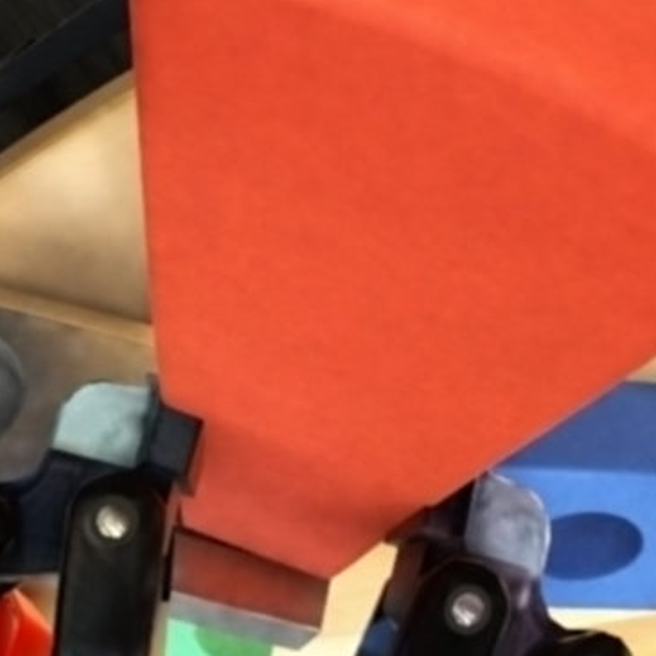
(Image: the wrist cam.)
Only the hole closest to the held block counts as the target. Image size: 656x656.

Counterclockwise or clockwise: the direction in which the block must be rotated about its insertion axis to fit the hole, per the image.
counterclockwise

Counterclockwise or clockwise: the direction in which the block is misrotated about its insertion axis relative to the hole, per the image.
clockwise

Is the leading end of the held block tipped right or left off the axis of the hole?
right

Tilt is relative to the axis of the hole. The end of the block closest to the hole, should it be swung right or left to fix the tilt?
It should be swung left.

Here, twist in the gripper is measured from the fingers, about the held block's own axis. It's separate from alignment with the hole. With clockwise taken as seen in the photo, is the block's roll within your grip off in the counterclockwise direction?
No

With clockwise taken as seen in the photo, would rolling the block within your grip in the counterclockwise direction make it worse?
No

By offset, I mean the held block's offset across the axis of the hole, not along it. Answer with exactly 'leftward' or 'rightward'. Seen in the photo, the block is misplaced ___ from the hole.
rightward

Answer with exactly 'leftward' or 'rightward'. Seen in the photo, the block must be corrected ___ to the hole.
leftward

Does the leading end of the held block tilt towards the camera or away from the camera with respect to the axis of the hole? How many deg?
11.5° away

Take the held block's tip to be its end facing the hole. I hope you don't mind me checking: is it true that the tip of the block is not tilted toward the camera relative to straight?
Yes
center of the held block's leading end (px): (284, 478)
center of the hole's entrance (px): (199, 458)
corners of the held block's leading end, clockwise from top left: (239, 380), (382, 434), (332, 582), (181, 526)
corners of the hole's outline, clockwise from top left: (145, 370), (291, 411), (258, 555), (98, 511)
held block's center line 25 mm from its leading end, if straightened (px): (309, 430)
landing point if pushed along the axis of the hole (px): (280, 487)
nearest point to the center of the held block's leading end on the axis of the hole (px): (201, 449)
